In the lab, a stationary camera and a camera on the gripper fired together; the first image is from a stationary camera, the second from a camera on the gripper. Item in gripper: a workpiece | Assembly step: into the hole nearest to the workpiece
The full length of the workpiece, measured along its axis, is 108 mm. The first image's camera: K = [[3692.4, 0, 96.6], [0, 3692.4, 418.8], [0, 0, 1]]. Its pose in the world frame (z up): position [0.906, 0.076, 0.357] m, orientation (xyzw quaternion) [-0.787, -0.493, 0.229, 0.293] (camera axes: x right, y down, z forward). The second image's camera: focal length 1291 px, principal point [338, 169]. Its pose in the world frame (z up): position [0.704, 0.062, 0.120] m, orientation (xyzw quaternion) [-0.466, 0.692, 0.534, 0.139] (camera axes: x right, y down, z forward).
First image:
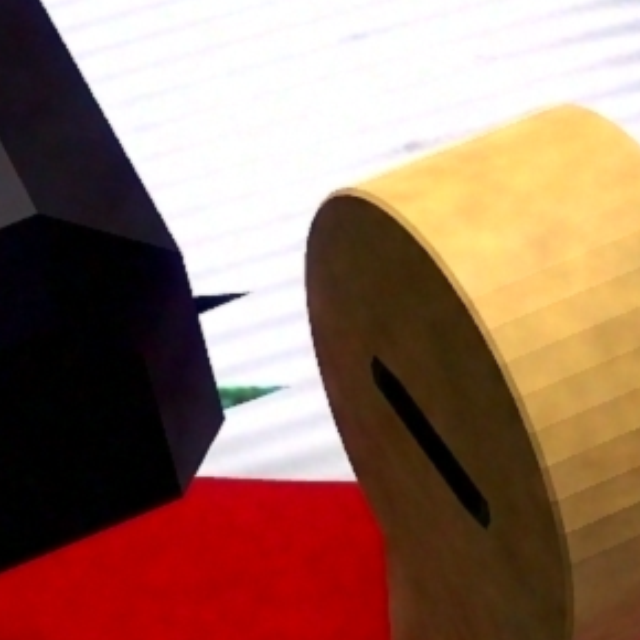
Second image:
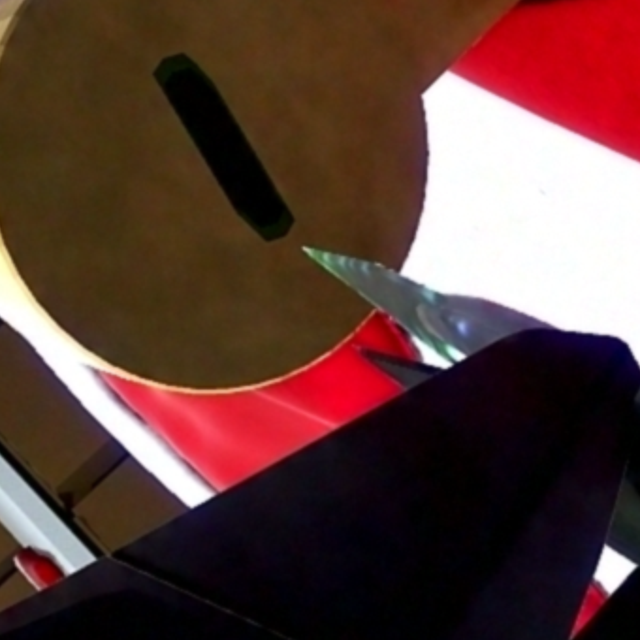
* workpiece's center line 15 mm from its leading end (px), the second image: [387, 330]
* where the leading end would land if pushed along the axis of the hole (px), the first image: [343, 309]
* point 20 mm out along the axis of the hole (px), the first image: [263, 510]
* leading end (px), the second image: [326, 296]
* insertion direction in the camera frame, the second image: [-0.48, 0.02, 0.88]
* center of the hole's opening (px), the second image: [225, 149]
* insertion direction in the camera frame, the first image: [0.90, -0.36, 0.26]

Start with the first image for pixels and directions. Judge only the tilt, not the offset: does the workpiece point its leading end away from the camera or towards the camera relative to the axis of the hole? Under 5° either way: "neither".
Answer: neither
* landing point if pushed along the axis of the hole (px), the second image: [293, 291]

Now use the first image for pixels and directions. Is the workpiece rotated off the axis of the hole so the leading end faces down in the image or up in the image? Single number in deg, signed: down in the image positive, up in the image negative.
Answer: +10

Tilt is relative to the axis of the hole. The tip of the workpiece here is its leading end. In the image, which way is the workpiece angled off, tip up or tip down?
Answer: Tip down
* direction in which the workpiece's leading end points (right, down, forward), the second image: [-0.43, -0.15, 0.89]
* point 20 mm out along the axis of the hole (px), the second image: [303, 142]
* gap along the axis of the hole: 8 mm

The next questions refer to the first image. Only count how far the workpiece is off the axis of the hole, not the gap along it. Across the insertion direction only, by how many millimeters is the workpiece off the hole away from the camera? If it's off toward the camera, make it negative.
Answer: +9 mm

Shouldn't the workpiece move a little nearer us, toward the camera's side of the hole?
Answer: Yes
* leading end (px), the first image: [275, 337]
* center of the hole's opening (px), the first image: [429, 441]
